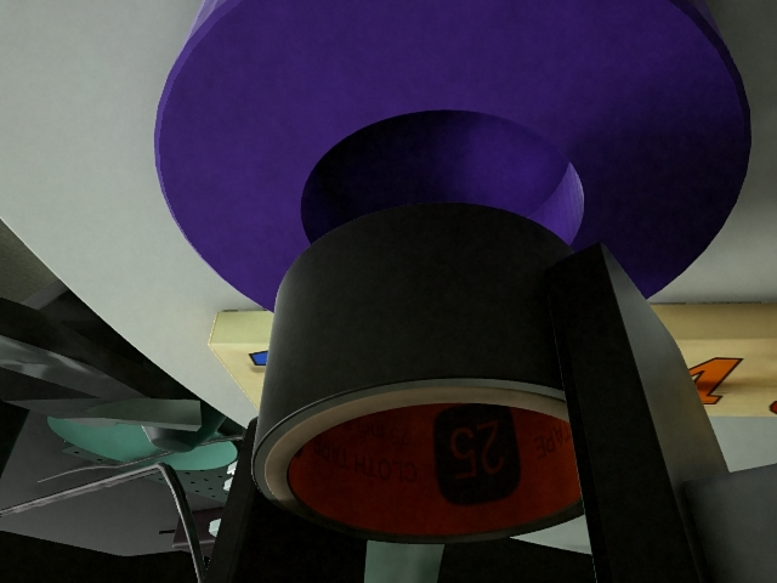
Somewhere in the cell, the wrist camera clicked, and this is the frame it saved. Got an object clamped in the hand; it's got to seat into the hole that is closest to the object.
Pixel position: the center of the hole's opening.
x=438, y=224
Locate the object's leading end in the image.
x=429, y=319
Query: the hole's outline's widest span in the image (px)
283 px
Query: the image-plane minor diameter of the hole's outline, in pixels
191 px
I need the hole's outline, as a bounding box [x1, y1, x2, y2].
[300, 110, 583, 301]
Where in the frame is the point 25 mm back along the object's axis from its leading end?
x=439, y=480
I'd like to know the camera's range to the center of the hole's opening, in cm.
9.9 cm
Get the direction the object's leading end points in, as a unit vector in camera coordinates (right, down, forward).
[0.00, -0.75, 0.66]
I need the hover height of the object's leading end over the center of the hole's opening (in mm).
19.6 mm
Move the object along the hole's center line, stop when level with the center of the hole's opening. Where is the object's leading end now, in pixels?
x=432, y=221
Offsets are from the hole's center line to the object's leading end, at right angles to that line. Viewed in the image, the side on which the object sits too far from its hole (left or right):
Left
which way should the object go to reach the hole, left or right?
right
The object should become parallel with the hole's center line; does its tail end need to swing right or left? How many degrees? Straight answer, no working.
left, 4°
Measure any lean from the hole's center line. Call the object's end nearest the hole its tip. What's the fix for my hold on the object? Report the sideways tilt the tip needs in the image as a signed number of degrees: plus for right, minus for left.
4°
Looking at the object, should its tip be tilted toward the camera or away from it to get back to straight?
toward
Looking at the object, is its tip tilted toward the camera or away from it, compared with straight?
away
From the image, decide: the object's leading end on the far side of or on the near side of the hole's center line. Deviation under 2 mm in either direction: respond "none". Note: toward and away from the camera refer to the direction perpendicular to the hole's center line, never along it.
none
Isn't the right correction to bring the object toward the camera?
No
